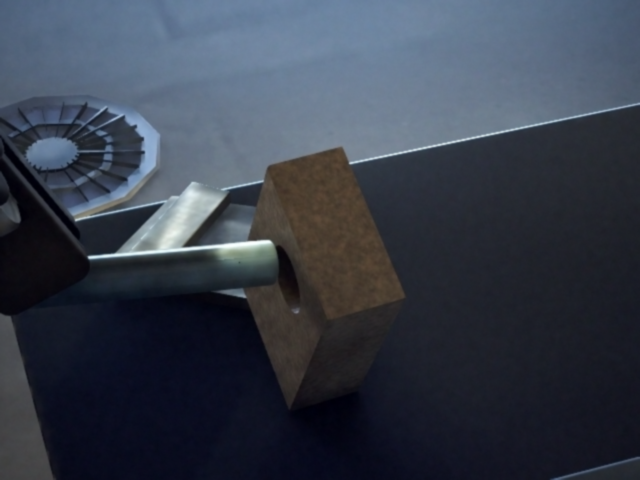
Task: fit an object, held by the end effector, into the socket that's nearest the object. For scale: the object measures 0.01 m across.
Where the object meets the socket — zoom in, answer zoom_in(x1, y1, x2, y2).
zoom_in(130, 150, 380, 400)
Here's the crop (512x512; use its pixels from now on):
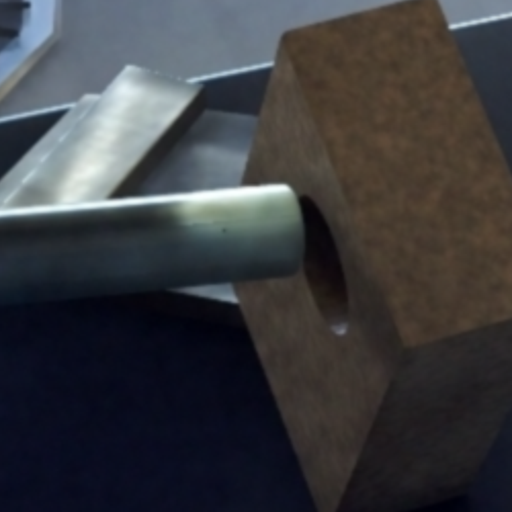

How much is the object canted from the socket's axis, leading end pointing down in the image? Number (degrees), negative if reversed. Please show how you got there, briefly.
Leading end at [290, 230]
20 mm back along its center line: [110, 247]
If it were straight, that would be at [113, 279]
The difference has a component of 32.0 px up in the image
At about 9.52 px/mm, that's 32.0 / 9.52 = 3.4 mm
Its tail end leans asin(3.4 / 20) = 10° that way, so its leading end points down in the image
Answer: 10

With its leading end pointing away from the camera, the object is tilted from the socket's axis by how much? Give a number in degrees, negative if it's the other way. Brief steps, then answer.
If it were straight, the object would be seen about 75° from end-on
It's seen about 72° from end-on
Its tail end leans 75 - 72 = 3° closer to the camera, so its leading end points farther from the camera
Answer: 3

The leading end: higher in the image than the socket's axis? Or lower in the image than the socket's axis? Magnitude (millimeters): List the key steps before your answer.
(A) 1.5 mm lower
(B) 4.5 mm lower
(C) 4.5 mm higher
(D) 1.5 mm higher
Leading end at [290, 230], socket at [321, 264]
Gap along the axis ≈ 3.0 mm
Pushed straight in, it lands at [316, 223]
Its miss has a component of 41.5 px up in the image
Scale that way ≈ 9.29 px/mm
Offset = 41.5 / 9.29 = 4.5 mm
Answer: C

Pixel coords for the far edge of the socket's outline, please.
[303, 269]

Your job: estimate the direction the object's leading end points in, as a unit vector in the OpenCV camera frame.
[0.94, -0.08, 0.34]

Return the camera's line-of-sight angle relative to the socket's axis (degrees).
75

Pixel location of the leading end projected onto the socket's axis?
[295, 272]

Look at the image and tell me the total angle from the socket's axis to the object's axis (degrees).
10
